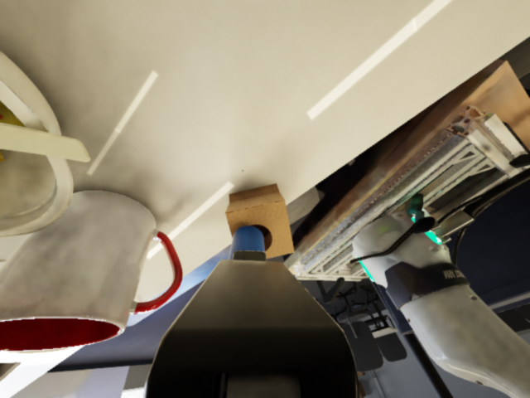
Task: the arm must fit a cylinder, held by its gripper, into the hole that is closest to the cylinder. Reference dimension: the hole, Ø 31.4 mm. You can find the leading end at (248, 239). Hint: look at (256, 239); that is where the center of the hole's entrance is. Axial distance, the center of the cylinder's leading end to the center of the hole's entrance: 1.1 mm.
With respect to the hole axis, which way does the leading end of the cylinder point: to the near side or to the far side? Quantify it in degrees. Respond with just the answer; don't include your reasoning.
Near side, 4°
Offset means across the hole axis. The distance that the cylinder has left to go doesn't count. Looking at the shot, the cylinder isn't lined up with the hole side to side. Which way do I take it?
Right
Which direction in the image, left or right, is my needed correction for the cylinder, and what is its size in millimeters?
Right, 7.8 mm
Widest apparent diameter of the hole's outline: 32 px
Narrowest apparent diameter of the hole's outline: 29 px
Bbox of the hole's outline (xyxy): [240, 224, 272, 253]
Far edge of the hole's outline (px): (256, 254)
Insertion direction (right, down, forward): [-0.07, -0.26, 0.96]
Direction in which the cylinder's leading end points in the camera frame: [-0.05, -0.32, 0.95]
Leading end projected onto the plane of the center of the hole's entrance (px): (248, 239)
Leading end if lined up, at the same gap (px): (256, 240)
